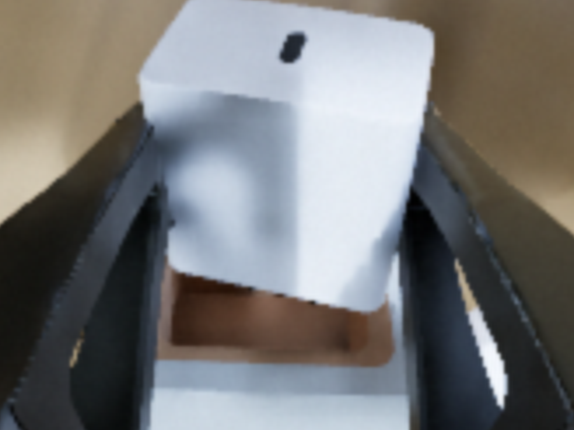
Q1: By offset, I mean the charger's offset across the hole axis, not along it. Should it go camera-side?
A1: No.

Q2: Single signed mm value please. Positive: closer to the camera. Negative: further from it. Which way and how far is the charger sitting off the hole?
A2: 2

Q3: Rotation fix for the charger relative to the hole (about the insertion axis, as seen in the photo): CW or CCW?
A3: CCW

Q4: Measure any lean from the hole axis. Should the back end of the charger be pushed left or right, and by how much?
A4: Right, 3°

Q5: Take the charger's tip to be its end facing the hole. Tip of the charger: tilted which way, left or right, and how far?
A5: 3° to the right

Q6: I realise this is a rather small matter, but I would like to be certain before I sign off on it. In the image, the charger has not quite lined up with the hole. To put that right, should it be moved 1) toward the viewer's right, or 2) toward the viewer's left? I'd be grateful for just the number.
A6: 2

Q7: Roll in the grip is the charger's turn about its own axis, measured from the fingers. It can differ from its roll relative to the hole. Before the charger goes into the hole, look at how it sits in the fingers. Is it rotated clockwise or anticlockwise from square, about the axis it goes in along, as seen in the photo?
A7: It's rotated clockwise from square.

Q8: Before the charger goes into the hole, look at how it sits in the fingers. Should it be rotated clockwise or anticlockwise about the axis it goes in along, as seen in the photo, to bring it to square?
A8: It should be rotated anticlockwise.

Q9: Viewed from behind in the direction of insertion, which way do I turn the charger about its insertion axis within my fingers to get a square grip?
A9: Anticlockwise
